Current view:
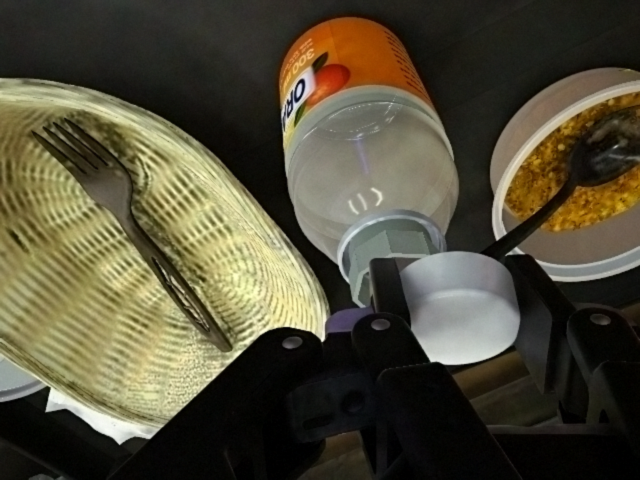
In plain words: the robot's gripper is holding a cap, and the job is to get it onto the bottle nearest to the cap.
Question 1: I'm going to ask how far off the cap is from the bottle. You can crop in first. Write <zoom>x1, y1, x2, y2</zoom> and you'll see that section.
<zoom>260, 140, 570, 450</zoom>
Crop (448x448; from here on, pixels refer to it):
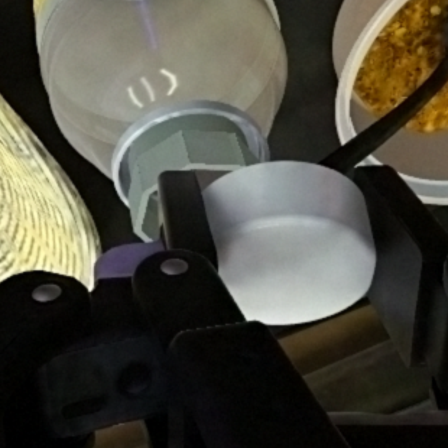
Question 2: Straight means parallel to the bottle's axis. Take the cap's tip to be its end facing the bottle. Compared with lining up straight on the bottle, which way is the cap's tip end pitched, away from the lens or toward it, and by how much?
Toward the lens, 3°
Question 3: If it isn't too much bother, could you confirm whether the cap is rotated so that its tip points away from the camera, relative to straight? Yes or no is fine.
No
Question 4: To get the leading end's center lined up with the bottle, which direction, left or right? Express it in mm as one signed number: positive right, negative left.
-13.2
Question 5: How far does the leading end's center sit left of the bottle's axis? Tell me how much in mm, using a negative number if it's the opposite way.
-13.2
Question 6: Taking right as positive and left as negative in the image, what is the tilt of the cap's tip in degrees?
11°
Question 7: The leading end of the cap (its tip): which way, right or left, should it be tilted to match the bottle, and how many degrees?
Left, 11°
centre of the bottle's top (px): (204,215)
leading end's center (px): (276,219)
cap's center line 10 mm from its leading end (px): (281,261)
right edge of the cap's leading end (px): (367,204)
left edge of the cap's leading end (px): (190,232)
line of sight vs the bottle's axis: 46°
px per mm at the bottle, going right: 5.0
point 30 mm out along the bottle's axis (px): (239,335)
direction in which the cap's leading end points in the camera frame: [0.06, -0.72, 0.69]
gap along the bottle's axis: 5.4 mm
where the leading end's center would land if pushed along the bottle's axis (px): (269,199)
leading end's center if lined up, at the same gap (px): (209,234)
